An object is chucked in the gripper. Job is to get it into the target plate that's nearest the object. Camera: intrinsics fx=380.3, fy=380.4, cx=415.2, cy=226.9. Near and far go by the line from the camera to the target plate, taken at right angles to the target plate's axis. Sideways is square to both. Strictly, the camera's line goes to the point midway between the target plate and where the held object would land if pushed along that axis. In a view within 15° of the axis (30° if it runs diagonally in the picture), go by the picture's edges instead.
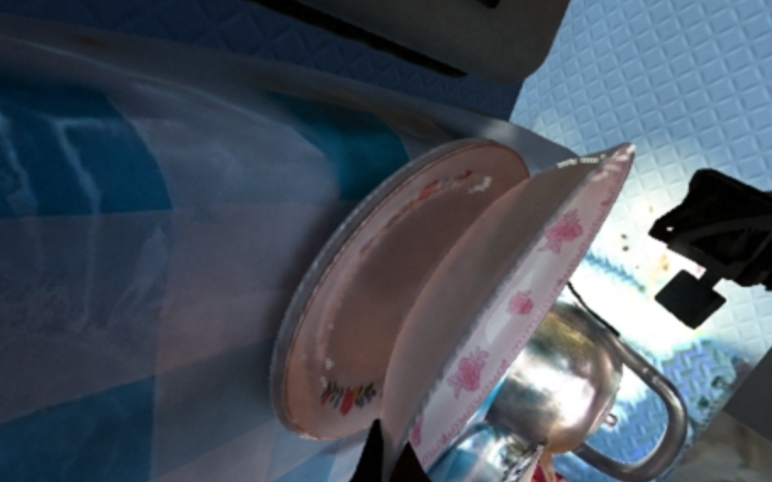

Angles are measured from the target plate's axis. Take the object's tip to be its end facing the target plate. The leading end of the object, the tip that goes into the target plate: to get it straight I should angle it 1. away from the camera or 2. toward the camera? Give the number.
1
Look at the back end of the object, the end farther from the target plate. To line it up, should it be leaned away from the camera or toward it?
Toward it
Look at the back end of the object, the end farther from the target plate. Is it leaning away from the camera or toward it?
Away
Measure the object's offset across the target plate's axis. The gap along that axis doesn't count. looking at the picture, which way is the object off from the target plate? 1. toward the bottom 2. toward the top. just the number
2
